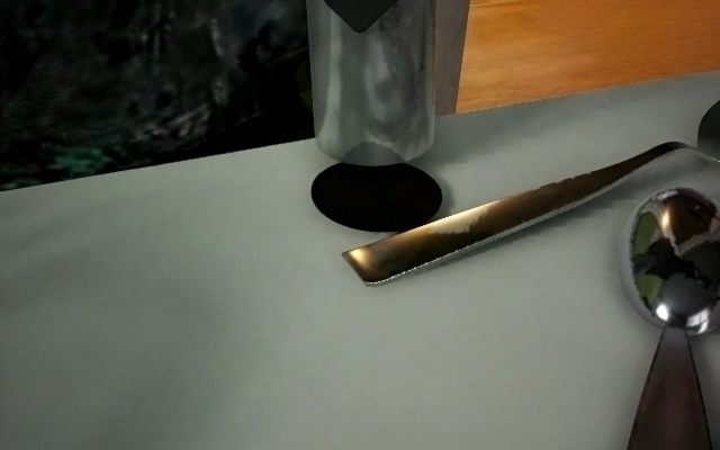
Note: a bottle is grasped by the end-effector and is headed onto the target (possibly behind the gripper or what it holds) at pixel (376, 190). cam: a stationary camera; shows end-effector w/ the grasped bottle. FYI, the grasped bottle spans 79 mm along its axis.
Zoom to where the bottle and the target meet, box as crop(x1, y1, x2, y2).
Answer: crop(210, 0, 490, 280)
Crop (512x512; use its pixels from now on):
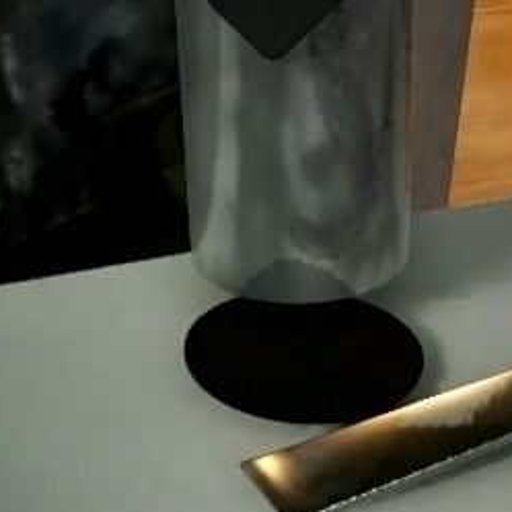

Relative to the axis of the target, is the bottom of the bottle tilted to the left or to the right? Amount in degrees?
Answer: Right, 4°

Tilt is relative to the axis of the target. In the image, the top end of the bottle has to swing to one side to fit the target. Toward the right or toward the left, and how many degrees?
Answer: Toward the right, 4°

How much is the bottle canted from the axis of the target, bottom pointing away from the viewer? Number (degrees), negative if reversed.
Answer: -1

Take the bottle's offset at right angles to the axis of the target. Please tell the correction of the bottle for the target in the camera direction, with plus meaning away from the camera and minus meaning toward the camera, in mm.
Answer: -22.0 mm

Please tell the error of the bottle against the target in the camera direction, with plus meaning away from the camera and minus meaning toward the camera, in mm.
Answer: +22.0 mm

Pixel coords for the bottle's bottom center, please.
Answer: (299, 251)

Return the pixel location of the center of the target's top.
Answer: (304, 348)

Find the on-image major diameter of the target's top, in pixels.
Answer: 239 px

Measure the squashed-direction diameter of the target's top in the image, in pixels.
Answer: 125 px

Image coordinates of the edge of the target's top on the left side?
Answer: (183, 340)

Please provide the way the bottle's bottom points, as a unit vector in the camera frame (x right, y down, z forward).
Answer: [0.02, 0.84, 0.55]

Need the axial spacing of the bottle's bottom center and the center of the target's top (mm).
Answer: 3.2 mm

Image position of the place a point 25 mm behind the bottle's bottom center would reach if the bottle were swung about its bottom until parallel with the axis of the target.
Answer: (310, 90)

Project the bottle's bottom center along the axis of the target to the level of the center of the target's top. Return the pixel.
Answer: (298, 270)
